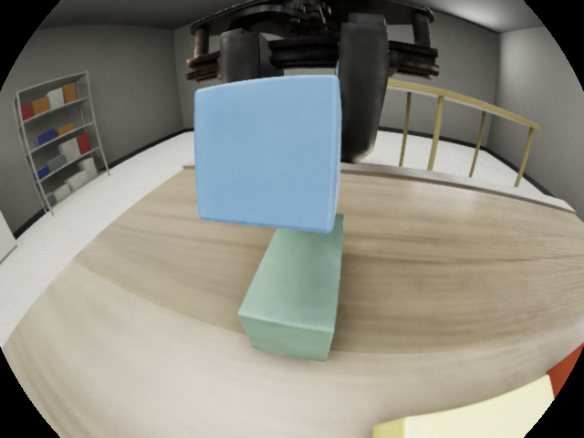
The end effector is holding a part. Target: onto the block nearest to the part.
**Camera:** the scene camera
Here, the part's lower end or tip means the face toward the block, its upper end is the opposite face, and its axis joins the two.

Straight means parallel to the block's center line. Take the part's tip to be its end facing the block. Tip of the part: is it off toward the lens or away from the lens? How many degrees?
Toward the lens, 16°

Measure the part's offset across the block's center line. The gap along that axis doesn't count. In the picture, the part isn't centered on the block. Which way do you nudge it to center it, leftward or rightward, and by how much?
Rightward, 3.0 mm

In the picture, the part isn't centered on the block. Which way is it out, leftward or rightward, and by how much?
Leftward, 3.0 mm

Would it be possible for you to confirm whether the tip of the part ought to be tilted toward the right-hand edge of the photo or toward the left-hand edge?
It ought to be tilted toward the right-hand edge.

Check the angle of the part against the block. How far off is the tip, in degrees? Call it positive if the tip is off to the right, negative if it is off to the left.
-3°

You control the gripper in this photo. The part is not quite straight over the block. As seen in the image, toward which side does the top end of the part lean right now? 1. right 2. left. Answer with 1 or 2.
1

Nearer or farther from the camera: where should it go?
nearer

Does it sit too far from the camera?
Yes.
